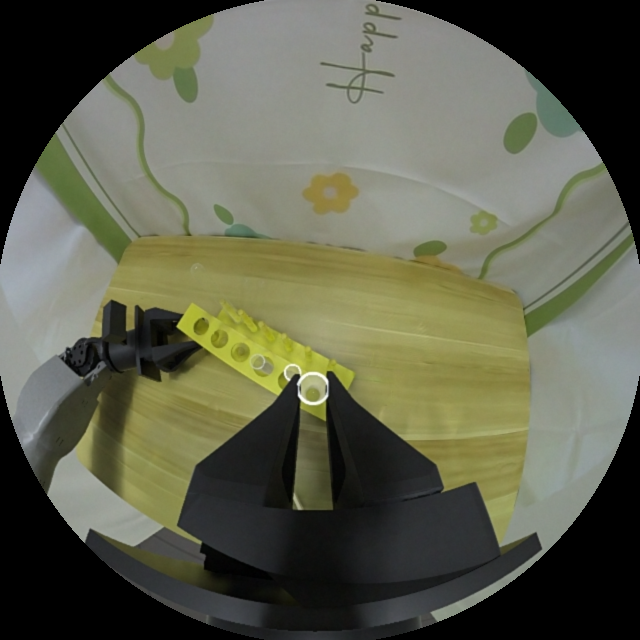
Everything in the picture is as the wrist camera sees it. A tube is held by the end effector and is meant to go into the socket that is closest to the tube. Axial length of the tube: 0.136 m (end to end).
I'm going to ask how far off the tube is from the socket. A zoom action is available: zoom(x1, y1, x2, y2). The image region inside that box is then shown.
zoom(260, 350, 360, 450)
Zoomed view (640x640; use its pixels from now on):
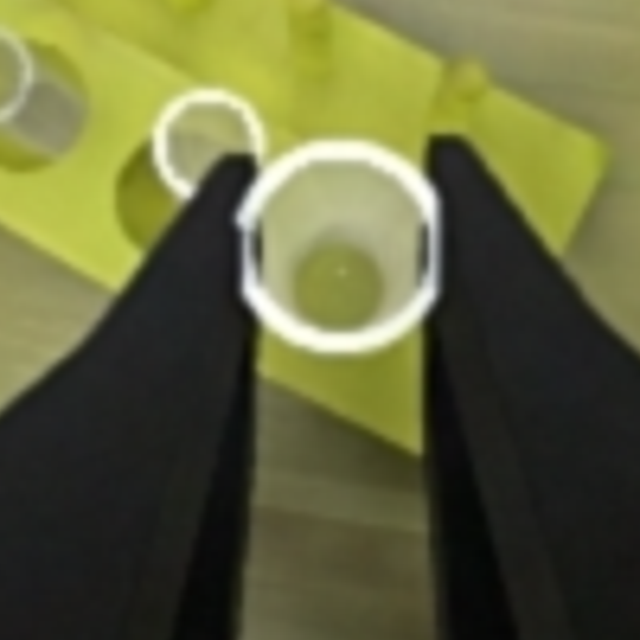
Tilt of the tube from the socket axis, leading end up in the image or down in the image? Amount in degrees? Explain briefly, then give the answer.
Leading end at (338, 289)
50 mm back along its center line: (339, 280)
If it were straight, that would be at (334, 283)
The difference has a component of 2.6 px up in the image
At about 7.71 px/mm, that's 2.6 / 7.71 = 0.3 mm
Its upper end leans asin(0.3 / 50) = 0° that way
=> 0°
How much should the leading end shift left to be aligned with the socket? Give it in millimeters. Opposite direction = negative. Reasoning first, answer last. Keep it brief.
Leading end at (338, 289), socket at (352, 290)
Gap along the axis ≈ 3.7 mm
Pushed straight in, it lands at (338, 289)
Its miss has a component of 14.4 px left
Scale that way ≈ 6.1 px/mm
Offset = 14.4 / 6.1 = 2.4 mm
=> -2.4
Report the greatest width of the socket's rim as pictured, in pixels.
140
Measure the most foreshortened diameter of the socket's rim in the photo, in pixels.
137
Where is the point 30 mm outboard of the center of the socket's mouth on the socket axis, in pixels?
(353, 287)
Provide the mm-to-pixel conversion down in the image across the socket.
6.0
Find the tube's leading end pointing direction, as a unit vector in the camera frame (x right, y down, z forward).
[-0.03, 0.35, 0.94]
